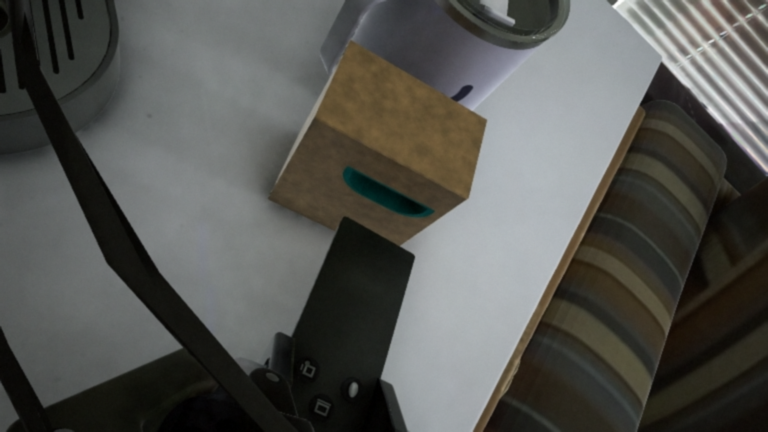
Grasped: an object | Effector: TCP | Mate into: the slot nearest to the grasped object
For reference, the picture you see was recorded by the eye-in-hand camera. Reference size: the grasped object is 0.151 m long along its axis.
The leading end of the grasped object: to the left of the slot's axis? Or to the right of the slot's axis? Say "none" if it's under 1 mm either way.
Right
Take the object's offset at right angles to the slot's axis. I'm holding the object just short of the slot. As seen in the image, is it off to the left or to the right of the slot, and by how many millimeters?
To the right, 2.1 mm
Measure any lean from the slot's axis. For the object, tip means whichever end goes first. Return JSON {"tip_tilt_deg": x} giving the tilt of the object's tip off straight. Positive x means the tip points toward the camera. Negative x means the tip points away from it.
{"tip_tilt_deg": -9}
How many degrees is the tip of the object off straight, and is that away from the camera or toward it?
9°, away from the camera
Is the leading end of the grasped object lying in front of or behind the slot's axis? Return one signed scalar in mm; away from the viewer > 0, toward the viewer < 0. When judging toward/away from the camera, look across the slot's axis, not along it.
11.1
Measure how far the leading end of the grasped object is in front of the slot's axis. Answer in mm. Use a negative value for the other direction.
-11.1
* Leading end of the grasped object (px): (374, 241)
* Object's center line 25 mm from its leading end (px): (358, 286)
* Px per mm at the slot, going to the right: 2.2
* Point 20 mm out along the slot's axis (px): (372, 233)
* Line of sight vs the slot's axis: 59°
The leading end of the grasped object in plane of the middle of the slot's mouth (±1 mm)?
No
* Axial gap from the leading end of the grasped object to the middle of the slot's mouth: 18.0 mm
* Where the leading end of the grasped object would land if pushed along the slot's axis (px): (385, 209)
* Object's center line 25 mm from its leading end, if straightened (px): (357, 290)
